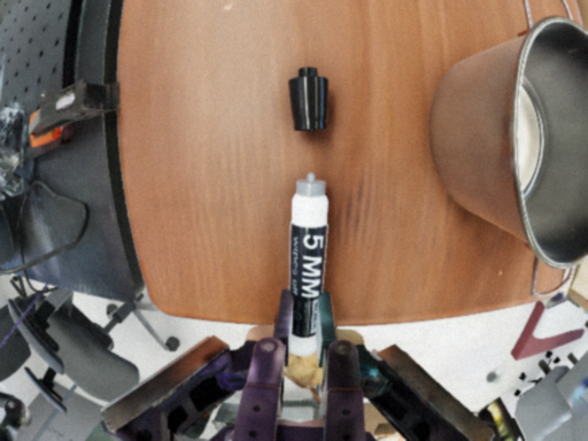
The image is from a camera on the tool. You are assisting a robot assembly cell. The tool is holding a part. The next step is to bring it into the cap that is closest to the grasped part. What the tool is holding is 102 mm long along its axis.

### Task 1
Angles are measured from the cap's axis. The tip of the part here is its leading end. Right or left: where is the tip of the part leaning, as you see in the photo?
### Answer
right
